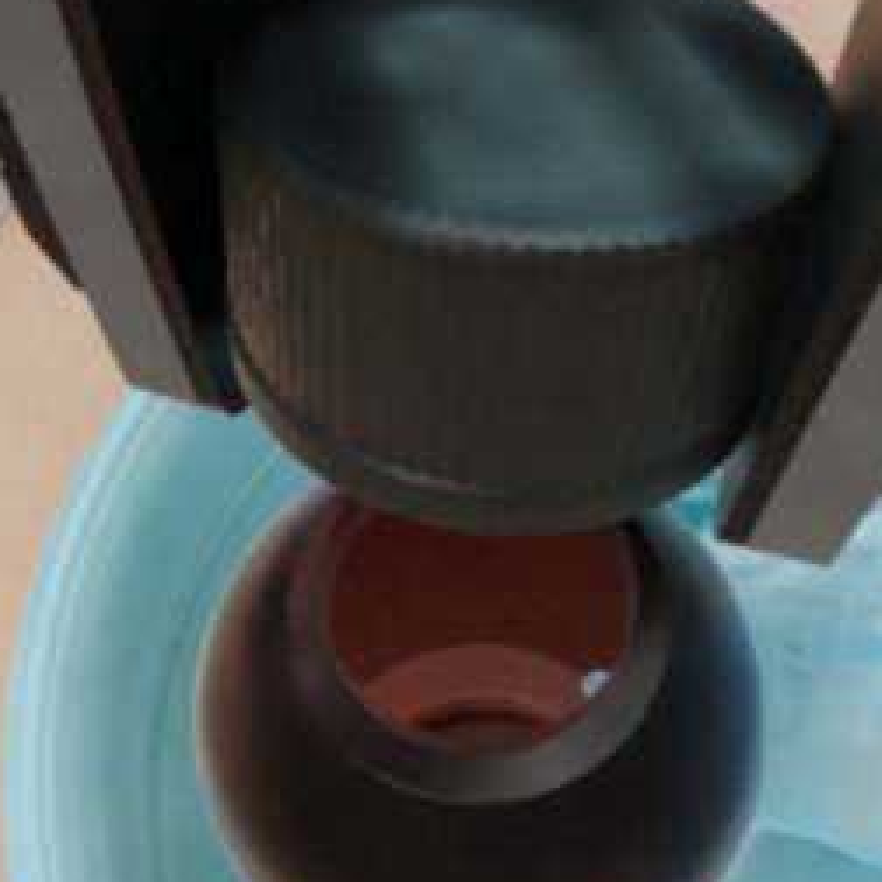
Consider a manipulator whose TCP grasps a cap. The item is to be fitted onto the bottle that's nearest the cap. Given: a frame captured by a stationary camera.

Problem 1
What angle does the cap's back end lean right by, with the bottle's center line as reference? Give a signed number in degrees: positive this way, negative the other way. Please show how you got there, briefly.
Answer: Bottom at (502, 315)
10 mm back along its center line: (519, 173)
If it were straight, that would be at (508, 204)
The difference has a component of 10.1 px right
At about 19.86 px/mm, that's 10.1 / 19.86 = 0.5 mm
Its back end leans asin(0.5 / 10) = 3° that way, so its bottom points left
Answer: 3
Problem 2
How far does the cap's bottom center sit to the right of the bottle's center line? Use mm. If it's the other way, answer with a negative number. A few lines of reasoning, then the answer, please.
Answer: Bottom at (502, 315), bottle at (478, 609)
Gap along the axis ≈ 36.1 mm
Pushed straight on, it lands at (492, 552)
Its miss has a component of 12.9 px right
Scale that way ≈ 11.97 px/mm
Offset = 12.9 / 11.97 = 1.1 mm
Answer: 1.1
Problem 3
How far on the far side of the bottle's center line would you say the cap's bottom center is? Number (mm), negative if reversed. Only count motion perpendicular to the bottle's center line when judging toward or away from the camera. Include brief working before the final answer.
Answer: Bottom at (502, 315), bottle at (478, 609)
Gap along the axis ≈ 36.1 mm
Pushed straight on, it lands at (492, 552)
Its miss has a component of 57.7 px to the far side
Scale that way ≈ 11.2 px/mm
Offset = 57.7 / 11.2 = 5.2 mm
Answer: 5.2
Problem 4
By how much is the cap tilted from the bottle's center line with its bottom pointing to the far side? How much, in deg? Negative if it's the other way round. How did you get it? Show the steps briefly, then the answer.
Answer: Bottom at (502, 315)
10 mm back along its center line: (519, 173)
If it were straight, that would be at (508, 204)
The difference has a component of 35.4 px to the far side
At about 15.24 px/mm, that's 35.4 / 15.24 = 2.3 mm
Its back end leans asin(2.3 / 10) = 13° that way, so its bottom points to the near side
Answer: -13
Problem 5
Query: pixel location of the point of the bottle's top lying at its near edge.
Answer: (476, 803)
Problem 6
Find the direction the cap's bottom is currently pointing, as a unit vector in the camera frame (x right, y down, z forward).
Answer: [-0.17, 0.70, 0.70]
